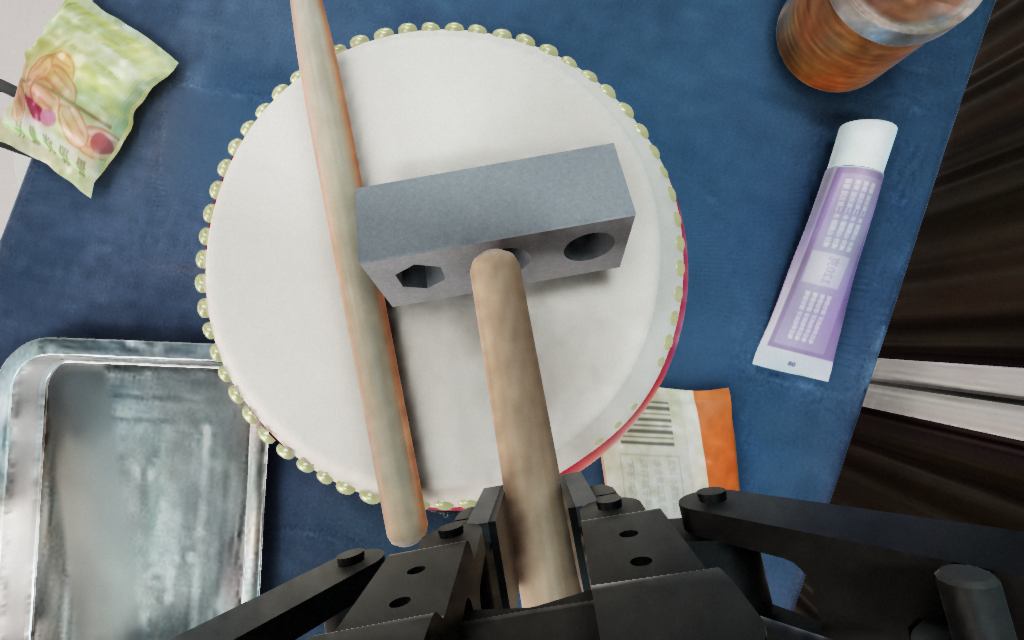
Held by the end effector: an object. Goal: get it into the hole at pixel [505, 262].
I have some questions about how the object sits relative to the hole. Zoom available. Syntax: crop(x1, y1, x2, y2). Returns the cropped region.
crop(370, 190, 620, 440)
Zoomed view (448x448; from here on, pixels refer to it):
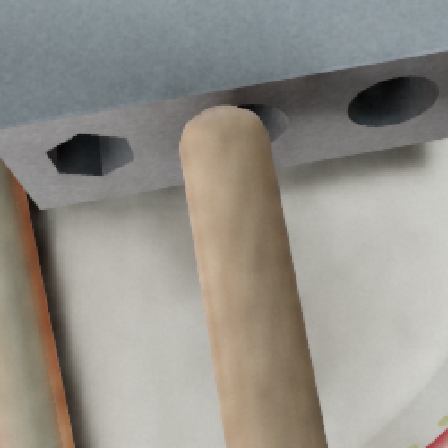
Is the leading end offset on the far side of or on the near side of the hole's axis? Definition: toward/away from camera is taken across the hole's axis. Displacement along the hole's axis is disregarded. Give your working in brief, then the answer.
Leading end at (219, 115), hole at (242, 129)
Gap along the axis ≈ 3.1 mm
Pushed straight in, it lands at (216, 100)
Its miss has a component of 33.1 px to the near side
Scale that way ≈ 2.81 px/mm
Offset = 33.1 / 2.81 = 11.8 mm
=> near side
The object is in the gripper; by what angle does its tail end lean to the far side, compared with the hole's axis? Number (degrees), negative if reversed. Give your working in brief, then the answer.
Leading end at (219, 115)
30 mm back along its center line: (248, 280)
If it were straight, that would be at (246, 275)
The difference has a component of 6.0 px to the far side
At about 2.04 px/mm, that's 6.0 / 2.04 = 2.9 mm
Its tail end leans asin(2.9 / 30) = 6° that way, so its leading end points to the near side
=> 6
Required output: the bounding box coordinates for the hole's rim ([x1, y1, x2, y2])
[196, 104, 288, 152]
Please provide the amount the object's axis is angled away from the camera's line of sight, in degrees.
65
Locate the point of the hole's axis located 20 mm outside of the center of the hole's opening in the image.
(259, 225)
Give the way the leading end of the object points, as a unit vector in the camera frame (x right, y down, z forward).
[-0.17, -0.94, 0.29]
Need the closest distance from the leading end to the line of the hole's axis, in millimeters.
12.3
